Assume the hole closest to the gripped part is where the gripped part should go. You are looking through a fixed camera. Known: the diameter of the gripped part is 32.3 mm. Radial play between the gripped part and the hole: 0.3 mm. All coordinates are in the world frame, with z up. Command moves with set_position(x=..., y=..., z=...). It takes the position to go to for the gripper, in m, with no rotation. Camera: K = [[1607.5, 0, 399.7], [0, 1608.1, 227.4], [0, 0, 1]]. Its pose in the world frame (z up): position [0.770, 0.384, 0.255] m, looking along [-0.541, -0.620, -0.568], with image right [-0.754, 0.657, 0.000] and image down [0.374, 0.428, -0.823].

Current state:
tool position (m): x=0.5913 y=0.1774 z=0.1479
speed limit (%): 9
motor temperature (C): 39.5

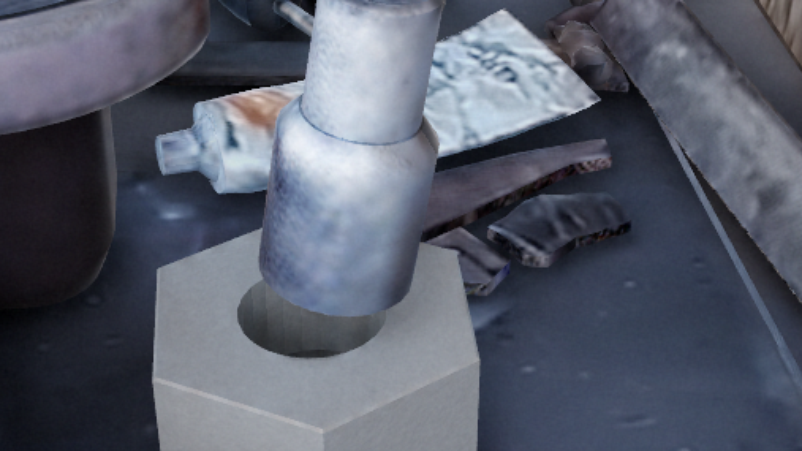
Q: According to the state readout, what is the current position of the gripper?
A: x=0.5913 y=0.1774 z=0.1479

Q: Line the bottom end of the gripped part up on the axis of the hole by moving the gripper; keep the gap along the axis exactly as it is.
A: set_position(x=0.5891, y=0.1662, z=0.1479)

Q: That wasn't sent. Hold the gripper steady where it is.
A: set_position(x=0.5913, y=0.1774, z=0.1479)
